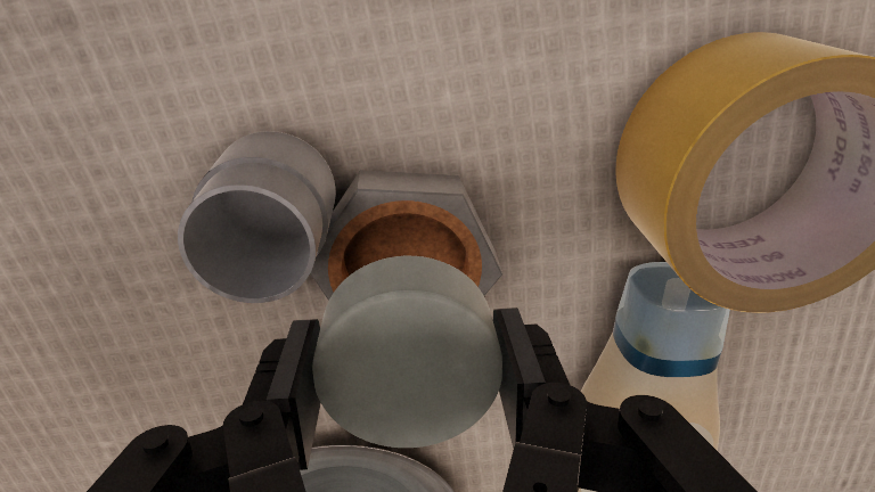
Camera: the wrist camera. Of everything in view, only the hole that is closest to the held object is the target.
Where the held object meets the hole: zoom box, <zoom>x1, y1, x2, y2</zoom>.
<zoom>150, 20, 600, 470</zoom>
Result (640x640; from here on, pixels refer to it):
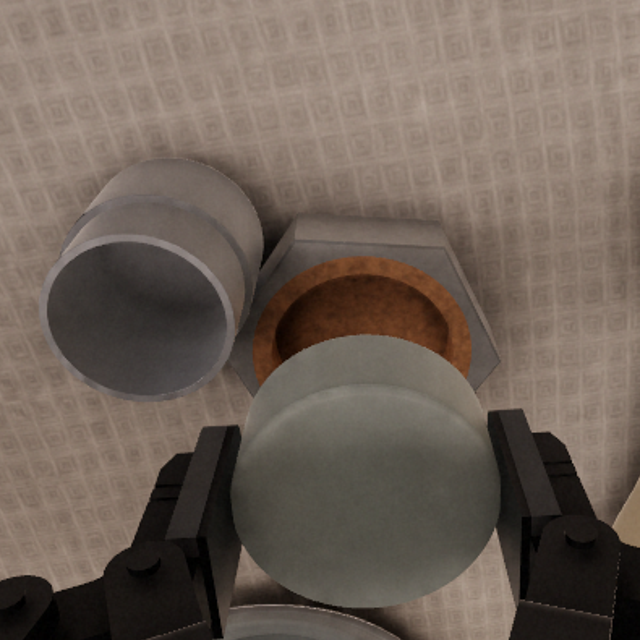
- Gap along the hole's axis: 64.1 mm

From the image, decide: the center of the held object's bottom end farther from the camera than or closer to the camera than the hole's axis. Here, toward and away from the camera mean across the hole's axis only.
Closer

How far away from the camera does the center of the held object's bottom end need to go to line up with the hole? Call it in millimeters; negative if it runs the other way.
16.5
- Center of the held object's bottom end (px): (366, 442)
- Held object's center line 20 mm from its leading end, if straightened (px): (368, 505)
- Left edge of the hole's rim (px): (271, 359)
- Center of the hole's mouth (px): (363, 356)
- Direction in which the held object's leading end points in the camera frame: [-0.06, -0.41, 0.91]
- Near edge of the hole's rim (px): (360, 274)

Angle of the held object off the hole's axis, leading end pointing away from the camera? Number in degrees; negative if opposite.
4

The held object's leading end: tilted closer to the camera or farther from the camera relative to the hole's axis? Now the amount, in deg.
Farther, 4 degrees

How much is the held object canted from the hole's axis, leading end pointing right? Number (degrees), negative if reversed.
0
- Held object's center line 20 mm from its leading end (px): (367, 499)
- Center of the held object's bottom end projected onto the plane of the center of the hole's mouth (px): (362, 306)
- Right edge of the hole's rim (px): (453, 353)
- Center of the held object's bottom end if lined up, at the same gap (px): (367, 502)
